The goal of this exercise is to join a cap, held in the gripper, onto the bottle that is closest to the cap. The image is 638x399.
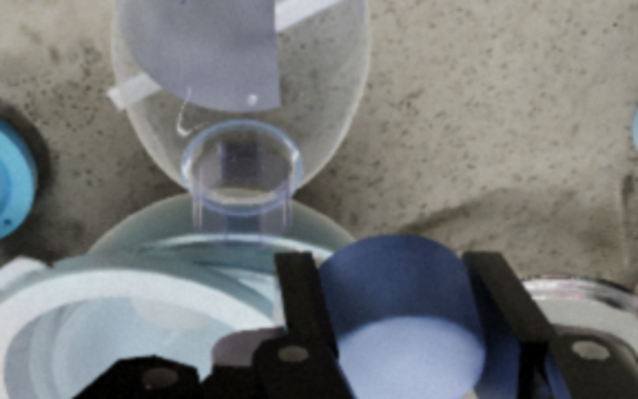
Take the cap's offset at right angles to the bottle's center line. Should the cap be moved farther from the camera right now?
Yes
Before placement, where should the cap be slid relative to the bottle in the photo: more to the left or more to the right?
It should be slid more to the left.
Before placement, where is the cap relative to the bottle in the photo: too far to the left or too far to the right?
It's too far to the right.
